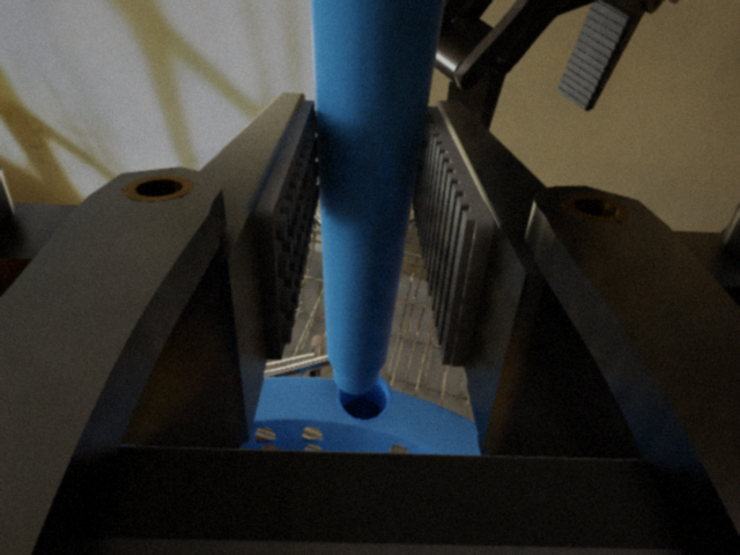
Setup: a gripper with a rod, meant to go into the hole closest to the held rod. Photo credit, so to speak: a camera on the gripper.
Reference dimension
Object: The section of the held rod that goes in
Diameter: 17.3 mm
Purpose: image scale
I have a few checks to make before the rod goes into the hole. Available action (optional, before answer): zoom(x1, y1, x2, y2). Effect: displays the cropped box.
zoom(290, 270, 460, 440)
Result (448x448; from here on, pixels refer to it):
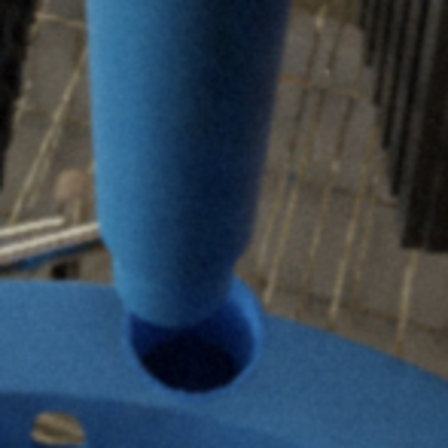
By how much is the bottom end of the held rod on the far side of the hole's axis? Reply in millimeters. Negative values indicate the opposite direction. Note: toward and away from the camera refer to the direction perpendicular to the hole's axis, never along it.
+2
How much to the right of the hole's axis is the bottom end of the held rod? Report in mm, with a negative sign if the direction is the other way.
-4
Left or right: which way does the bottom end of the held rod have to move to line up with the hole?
Right
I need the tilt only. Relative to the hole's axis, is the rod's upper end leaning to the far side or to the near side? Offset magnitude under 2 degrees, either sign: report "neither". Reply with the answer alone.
neither
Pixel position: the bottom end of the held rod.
(173, 273)
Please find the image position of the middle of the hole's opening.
(195, 330)
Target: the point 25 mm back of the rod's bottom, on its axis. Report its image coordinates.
(178, 187)
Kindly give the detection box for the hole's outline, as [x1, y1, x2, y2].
[131, 271, 258, 391]
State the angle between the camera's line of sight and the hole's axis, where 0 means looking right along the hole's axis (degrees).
22.6
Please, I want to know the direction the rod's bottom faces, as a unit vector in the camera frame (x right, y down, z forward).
[-0.05, 0.60, 0.80]
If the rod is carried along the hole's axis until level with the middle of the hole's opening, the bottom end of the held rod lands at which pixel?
(170, 318)
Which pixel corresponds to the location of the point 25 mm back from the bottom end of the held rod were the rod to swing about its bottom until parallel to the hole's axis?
(179, 190)
